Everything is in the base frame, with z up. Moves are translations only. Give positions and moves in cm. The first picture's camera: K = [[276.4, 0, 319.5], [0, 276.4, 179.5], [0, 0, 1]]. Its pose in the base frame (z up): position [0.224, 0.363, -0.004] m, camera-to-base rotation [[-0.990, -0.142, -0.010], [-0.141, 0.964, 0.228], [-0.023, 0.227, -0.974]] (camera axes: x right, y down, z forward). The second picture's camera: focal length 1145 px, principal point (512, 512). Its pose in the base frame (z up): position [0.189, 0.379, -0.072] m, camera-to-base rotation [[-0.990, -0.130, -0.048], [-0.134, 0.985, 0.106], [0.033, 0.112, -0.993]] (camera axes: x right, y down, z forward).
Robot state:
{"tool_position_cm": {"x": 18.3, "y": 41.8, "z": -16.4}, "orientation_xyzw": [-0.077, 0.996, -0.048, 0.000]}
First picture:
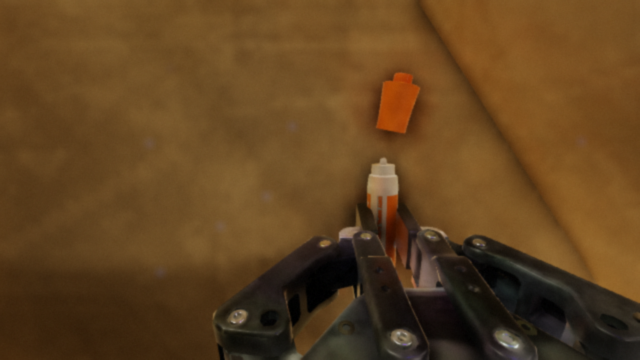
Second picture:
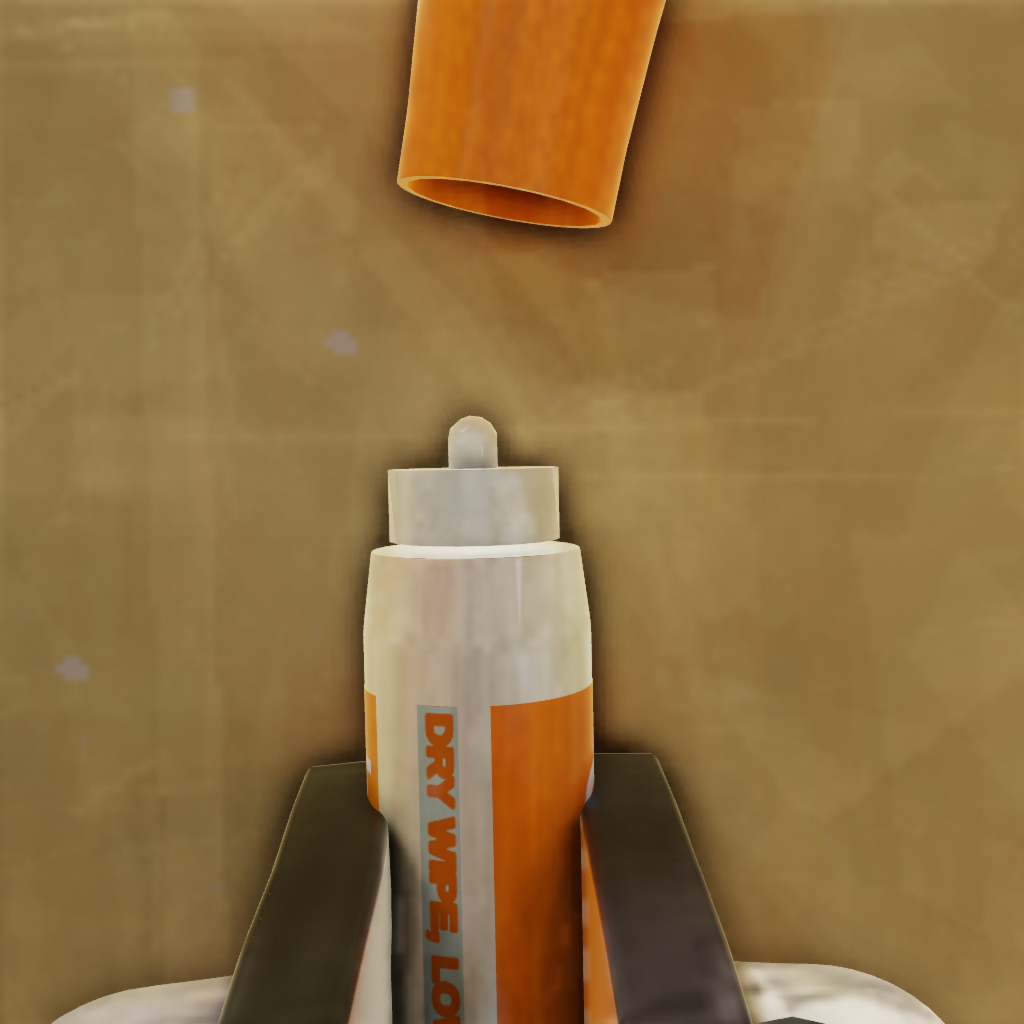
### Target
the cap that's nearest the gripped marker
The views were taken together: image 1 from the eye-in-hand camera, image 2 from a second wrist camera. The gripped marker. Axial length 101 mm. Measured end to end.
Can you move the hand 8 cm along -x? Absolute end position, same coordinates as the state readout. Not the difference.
{"x": 10.3, "y": 41.8, "z": -16.4}
